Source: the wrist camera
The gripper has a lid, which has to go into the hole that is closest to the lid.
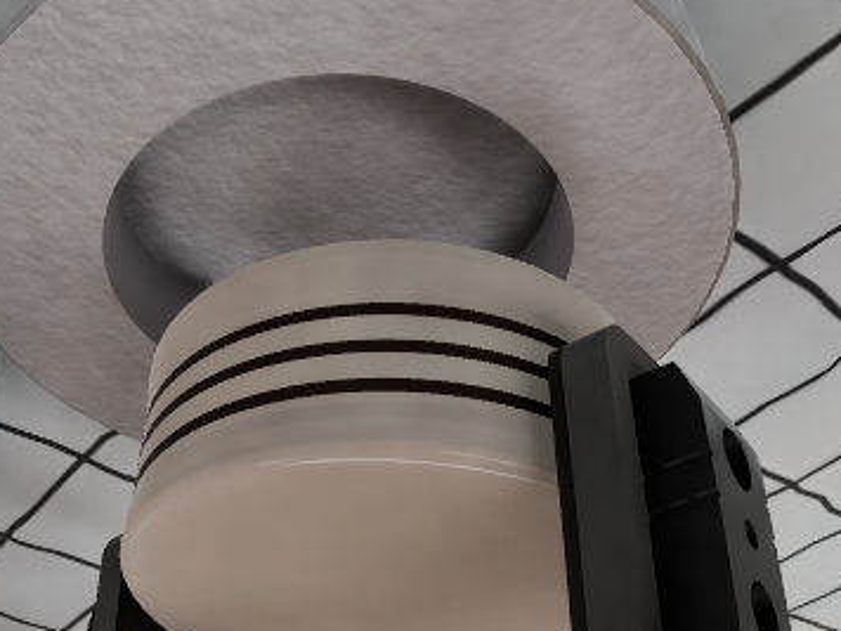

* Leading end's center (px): [396, 409]
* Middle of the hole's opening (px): [338, 263]
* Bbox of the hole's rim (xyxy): [102, 75, 574, 401]
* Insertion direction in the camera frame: [-0.06, -0.78, 0.63]
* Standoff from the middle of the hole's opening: 25.2 mm
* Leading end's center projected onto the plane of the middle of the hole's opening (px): [388, 265]
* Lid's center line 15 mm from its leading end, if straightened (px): [401, 511]
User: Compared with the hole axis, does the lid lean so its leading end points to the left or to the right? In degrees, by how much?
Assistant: 4° right
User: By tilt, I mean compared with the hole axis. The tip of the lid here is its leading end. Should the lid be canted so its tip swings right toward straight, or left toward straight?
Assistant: Left
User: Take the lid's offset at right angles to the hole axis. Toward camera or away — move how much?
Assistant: 0.8 mm toward the camera.
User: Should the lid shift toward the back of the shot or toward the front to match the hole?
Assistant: Toward the front
